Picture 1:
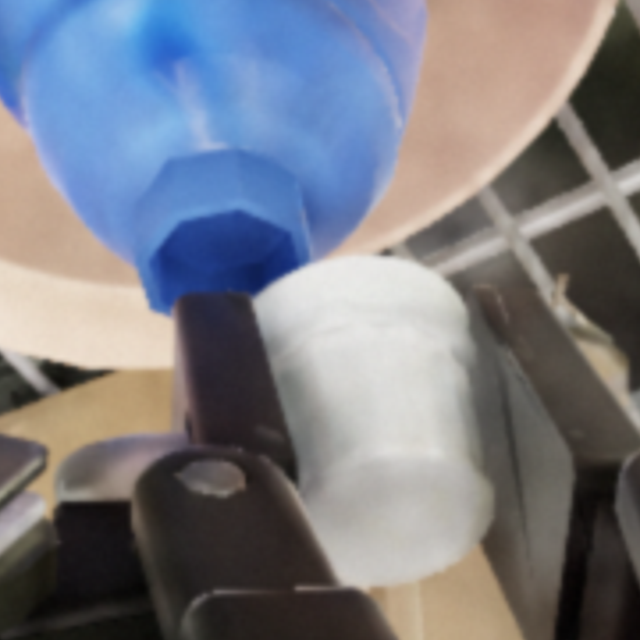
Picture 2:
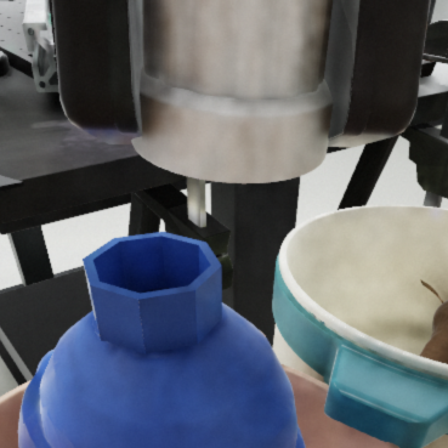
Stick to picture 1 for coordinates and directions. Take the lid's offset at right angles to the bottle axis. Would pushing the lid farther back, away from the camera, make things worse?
No

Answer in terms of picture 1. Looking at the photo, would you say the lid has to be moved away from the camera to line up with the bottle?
Yes

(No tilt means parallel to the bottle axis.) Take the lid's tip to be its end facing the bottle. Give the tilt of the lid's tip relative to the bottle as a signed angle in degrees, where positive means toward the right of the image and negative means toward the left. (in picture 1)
-3°

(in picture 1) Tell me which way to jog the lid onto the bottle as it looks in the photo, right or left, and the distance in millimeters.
Left, 11.3 millimeters
